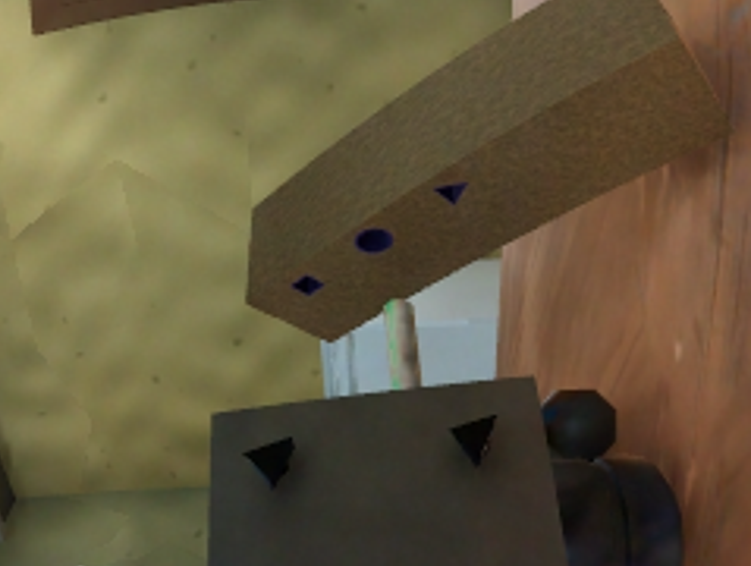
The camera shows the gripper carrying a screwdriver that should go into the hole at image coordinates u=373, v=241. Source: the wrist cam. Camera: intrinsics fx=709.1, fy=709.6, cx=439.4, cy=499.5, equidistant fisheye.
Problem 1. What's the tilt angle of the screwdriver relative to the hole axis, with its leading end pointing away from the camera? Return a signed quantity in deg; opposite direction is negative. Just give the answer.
2
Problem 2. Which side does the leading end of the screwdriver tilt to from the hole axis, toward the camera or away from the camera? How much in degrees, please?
2° away
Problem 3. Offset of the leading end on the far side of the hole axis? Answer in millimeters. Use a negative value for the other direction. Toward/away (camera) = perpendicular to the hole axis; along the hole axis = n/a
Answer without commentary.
9.6
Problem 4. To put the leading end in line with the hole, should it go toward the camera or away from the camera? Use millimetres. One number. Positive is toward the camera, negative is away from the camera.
9.6
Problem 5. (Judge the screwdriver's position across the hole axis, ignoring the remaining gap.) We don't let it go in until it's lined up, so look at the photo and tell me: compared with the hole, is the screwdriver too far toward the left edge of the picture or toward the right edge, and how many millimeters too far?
Toward the right edge, 5.3 mm
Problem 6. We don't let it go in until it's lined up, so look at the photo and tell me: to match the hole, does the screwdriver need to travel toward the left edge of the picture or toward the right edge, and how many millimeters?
Toward the left edge, 5.3 mm
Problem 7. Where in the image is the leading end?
[398, 307]
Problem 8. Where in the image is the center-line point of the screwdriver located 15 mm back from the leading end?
[402, 354]
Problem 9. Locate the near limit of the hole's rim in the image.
[373, 230]
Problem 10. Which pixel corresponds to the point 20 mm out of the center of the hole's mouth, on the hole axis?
[377, 301]
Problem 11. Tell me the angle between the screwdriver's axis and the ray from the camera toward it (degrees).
53
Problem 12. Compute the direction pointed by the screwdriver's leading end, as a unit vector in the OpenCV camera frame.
[-0.10, -0.92, 0.37]
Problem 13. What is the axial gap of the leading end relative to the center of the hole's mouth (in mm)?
15.6
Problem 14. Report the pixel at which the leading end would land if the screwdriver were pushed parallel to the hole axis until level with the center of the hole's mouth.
[395, 262]
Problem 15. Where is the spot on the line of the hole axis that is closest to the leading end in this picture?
[376, 287]
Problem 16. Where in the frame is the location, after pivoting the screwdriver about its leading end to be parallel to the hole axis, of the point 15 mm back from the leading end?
[402, 355]
